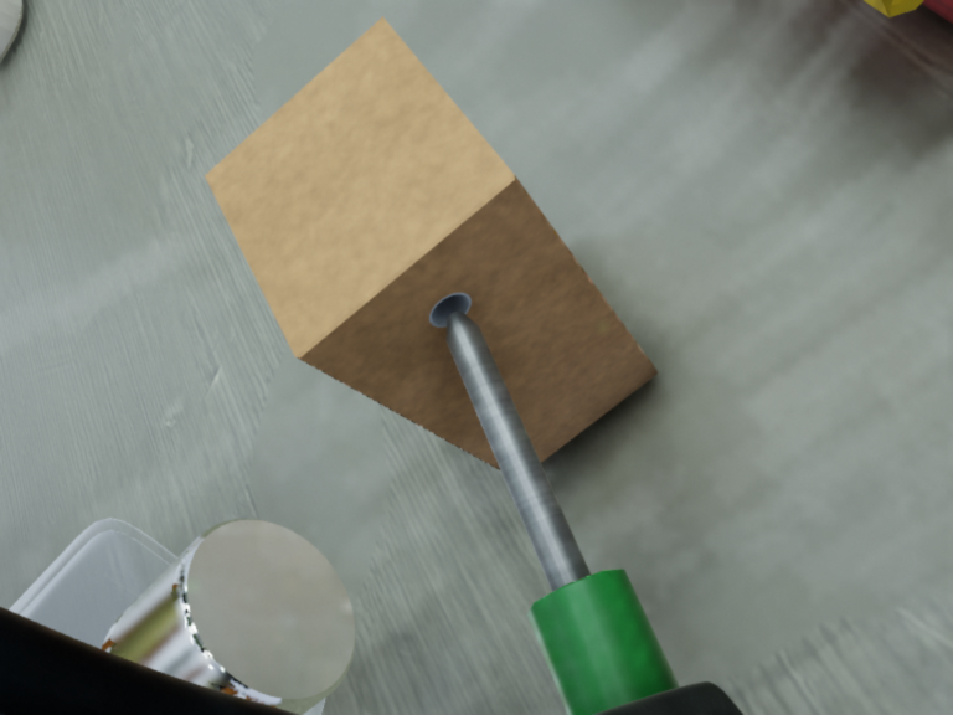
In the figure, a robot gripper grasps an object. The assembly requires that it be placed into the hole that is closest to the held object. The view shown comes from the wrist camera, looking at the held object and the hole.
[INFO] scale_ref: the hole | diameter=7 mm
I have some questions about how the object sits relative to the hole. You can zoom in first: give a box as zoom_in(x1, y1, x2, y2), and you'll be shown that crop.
zoom_in(350, 240, 600, 490)
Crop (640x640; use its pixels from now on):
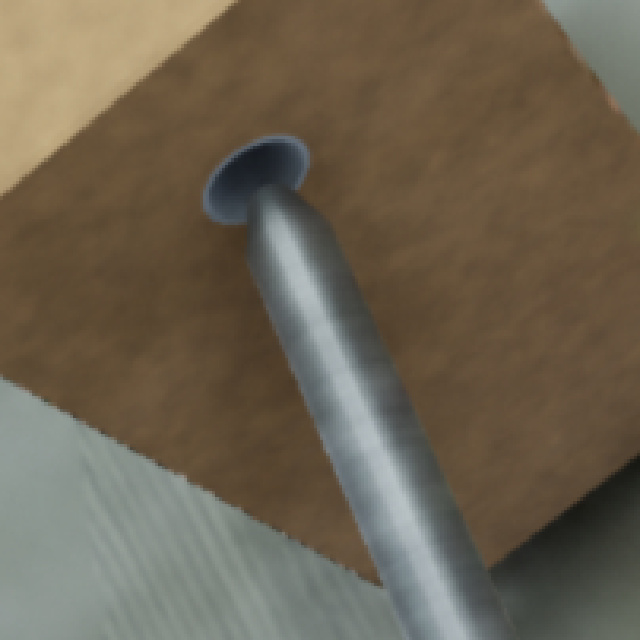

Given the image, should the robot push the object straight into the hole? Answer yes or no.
No. Swing the object's rear end 9° right and 5° closer to the camera, pivoting on its leading end. Then guide it straight in.
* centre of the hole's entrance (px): x=256, y=180
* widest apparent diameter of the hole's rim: 108 px
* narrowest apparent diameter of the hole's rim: 62 px
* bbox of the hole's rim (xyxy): [208, 140, 303, 219]
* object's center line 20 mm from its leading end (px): x=382, y=456
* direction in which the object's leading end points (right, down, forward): [-0.36, -0.82, 0.44]
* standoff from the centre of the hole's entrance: 1 mm
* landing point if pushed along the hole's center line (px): x=259, y=181
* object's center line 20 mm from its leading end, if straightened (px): x=419, y=421
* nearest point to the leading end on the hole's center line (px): x=264, y=192
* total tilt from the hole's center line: 10°
